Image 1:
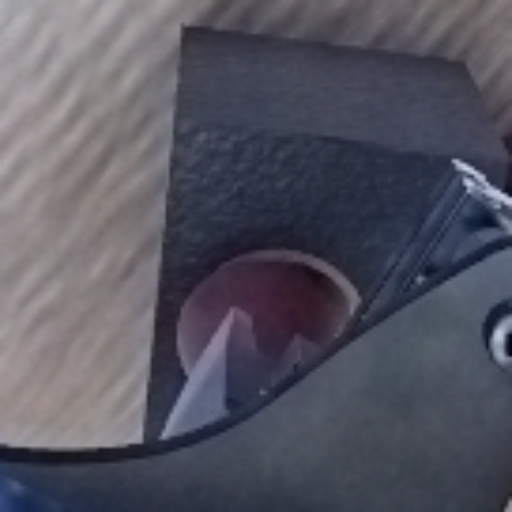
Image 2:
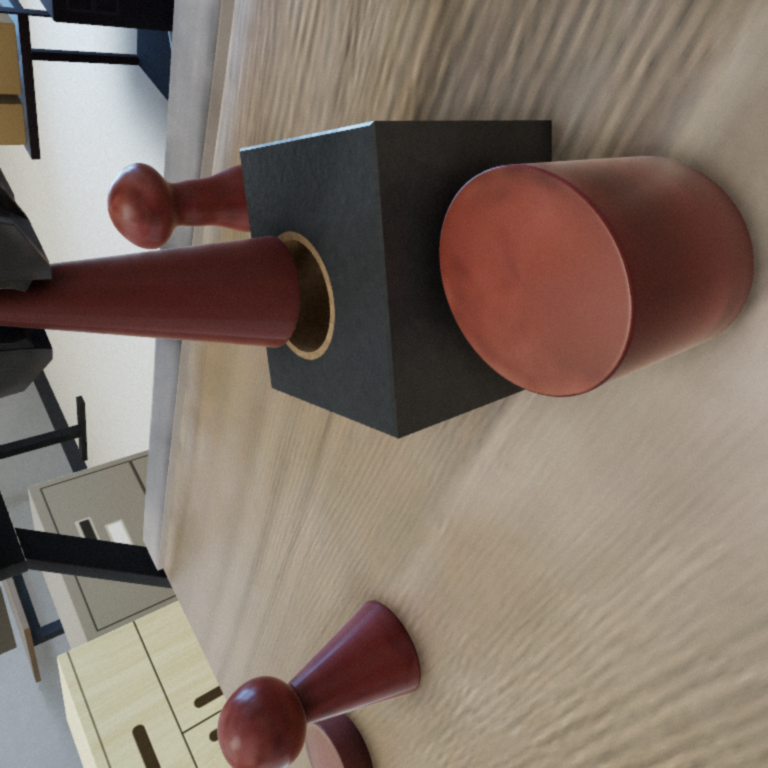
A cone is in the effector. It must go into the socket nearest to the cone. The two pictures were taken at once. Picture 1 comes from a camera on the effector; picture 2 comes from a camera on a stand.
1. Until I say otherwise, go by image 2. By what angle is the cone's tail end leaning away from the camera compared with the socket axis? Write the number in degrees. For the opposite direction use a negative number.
-1
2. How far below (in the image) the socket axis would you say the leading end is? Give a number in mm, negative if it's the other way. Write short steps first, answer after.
Leading end at (273, 292), socket at (297, 297)
Gap along the axis ≈ 4.4 mm
Pushed straight in, it lands at (289, 289)
Its miss has a component of 9.0 px toward the top of the picture
Scale that way ≈ 4.44 px/mm
Offset = 9.0 / 4.44 = 2.0 mm
Answer: -2.0
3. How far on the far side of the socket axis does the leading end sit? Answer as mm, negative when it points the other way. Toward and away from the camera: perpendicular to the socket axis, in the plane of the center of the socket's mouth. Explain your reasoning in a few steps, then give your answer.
Image 2: leading end at (273, 292), socket at (297, 297)
Image 1: leading end at (257, 335), socket at (276, 333)
Let g be the gap along the axis, d the offset away from image 2's camera, and s the offset downward in image 2
s ≈ -2.0 mm
In image 2 it looks 5.3 mm out along the axis: 0.87 g + 0.5 d = 5.3
In image 1 it looks -3.0 mm across the axis (right is positive): -1.0 d - 0.02 s = -3.0
Solving: g = 4.3 mm, d = 3.0 mm
Answer: 3.0
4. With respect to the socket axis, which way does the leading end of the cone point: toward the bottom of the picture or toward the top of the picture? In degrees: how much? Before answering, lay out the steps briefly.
Leading end at (273, 292)
50 mm back along its center line: (21, 297)
If it were straight, that would be at (28, 337)
The difference has a component of 40.0 px toward the top of the picture
At about 5.73 px/mm, that's 40.0 / 5.73 = 7.0 mm
Its tail end leans asin(7.0 / 50) = 8° that way, so its leading end points toward the bottom of the picture
Answer: 8° down
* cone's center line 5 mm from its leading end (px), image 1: (258, 346)
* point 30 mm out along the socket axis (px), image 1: (283, 431)
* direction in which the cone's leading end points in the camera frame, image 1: [-0.11, -0.33, 0.94]
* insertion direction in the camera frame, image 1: [-0.10, -0.46, 0.88]
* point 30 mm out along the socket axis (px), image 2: (168, 321)
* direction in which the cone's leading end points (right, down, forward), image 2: [0.79, -0.11, 0.61]
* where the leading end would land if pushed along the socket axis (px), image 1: (256, 323)
